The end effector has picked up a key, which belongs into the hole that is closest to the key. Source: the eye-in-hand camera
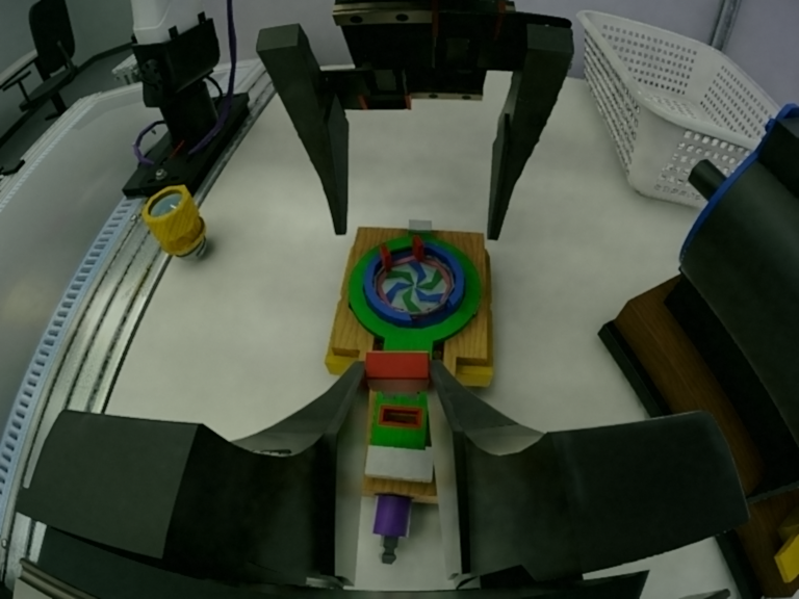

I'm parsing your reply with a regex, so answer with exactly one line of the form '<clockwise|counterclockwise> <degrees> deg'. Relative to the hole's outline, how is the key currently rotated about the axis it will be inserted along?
counterclockwise 5 deg
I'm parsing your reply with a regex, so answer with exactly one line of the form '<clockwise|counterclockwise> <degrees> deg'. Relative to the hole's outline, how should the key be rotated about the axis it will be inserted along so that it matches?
clockwise 5 deg
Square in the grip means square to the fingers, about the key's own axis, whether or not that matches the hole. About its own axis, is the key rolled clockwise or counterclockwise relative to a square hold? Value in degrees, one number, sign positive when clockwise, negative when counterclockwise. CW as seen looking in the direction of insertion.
+1
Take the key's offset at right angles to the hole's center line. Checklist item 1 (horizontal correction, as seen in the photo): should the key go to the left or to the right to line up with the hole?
Left
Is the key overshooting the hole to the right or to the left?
right
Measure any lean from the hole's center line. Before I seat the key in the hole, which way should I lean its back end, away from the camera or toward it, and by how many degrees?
Away from the camera, by 9 degrees.
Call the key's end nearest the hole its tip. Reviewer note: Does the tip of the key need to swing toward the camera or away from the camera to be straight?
The tip needs to swing 9° toward the camera.
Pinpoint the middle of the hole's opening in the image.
(400, 416)
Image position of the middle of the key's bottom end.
(401, 396)
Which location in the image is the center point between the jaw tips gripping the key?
(397, 356)
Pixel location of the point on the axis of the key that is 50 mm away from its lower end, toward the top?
(397, 366)
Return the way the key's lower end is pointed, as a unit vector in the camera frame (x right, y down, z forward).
[0.03, 0.43, 0.90]
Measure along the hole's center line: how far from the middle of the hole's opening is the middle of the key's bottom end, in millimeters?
29.2 mm
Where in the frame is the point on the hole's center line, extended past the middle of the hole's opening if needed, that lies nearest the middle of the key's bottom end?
(398, 397)
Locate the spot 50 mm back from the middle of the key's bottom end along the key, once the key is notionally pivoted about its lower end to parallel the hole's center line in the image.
(396, 345)
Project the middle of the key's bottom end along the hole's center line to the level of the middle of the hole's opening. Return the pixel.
(403, 415)
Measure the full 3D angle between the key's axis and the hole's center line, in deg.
9°
